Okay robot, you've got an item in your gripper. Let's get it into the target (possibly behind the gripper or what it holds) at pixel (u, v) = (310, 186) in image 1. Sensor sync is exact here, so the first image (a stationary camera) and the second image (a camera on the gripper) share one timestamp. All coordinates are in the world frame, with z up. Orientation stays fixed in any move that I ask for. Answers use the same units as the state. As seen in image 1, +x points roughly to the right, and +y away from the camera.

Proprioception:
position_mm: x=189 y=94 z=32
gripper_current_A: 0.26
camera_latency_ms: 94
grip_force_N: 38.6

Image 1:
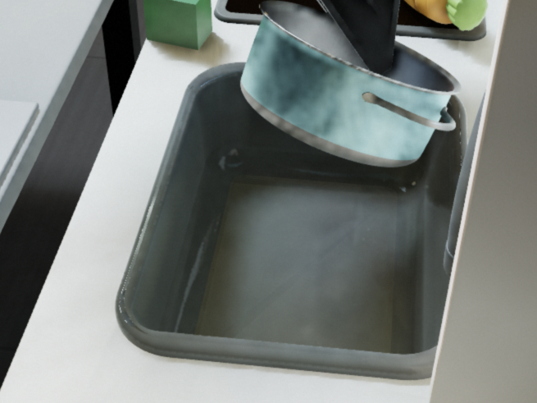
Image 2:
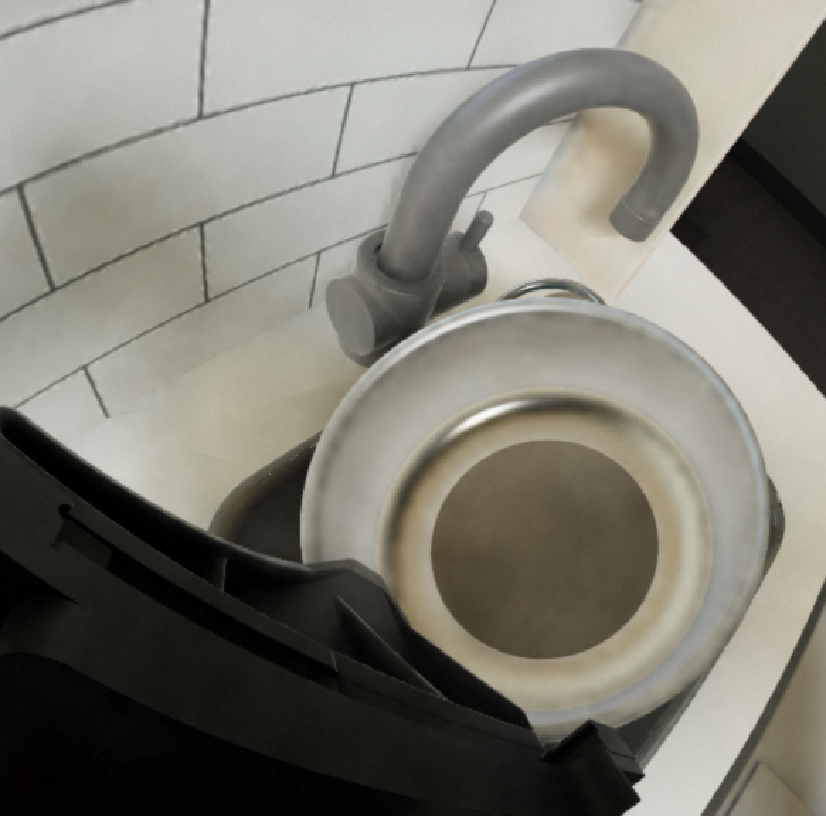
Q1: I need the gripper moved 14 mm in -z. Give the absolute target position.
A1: x=189 y=94 z=18
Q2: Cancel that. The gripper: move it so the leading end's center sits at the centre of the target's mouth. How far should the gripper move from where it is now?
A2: x=-8 y=-24 z=-24
